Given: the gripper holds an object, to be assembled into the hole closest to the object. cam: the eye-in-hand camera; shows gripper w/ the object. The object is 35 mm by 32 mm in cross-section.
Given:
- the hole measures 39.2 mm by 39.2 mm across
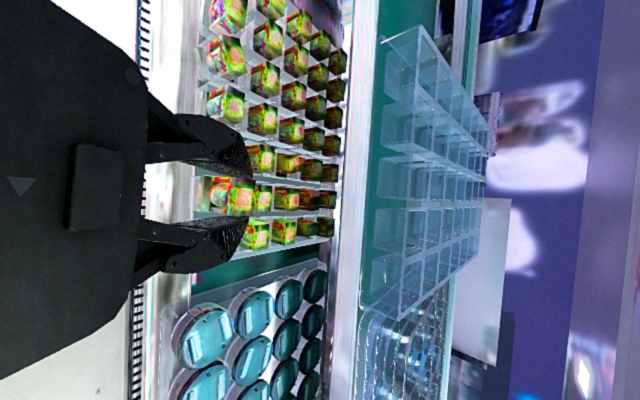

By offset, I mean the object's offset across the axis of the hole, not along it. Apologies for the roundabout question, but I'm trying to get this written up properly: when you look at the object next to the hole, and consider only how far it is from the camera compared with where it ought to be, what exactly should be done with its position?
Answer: Move it farther from the camera
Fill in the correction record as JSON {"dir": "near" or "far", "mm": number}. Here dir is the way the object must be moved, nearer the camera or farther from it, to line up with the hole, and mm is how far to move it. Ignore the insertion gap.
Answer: {"dir": "far", "mm": 14.9}
